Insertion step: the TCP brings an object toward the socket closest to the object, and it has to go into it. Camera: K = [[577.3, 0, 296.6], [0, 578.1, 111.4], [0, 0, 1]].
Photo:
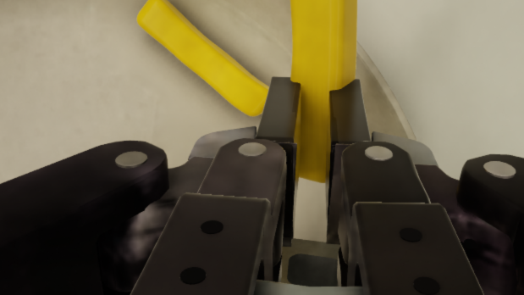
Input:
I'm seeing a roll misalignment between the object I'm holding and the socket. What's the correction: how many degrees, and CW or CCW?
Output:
26° CCW
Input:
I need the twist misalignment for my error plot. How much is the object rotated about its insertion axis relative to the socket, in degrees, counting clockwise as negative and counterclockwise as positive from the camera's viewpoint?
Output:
-26°
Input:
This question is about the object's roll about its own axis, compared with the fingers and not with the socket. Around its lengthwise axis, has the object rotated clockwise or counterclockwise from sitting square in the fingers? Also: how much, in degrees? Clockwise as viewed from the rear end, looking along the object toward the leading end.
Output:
Clockwise, 25 degrees
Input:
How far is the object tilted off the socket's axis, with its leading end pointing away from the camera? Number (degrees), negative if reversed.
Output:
-6
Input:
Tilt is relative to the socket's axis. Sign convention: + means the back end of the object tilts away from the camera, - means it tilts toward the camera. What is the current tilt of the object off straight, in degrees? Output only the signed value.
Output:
+6
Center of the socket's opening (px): [314, 271]
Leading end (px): [317, 176]
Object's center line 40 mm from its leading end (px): [323, 13]
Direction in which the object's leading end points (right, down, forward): [-0.02, 0.95, 0.31]
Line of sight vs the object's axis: 66 degrees
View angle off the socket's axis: 51 degrees
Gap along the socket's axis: 28.8 mm
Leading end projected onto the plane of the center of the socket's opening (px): [301, 269]
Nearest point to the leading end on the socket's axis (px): [331, 179]
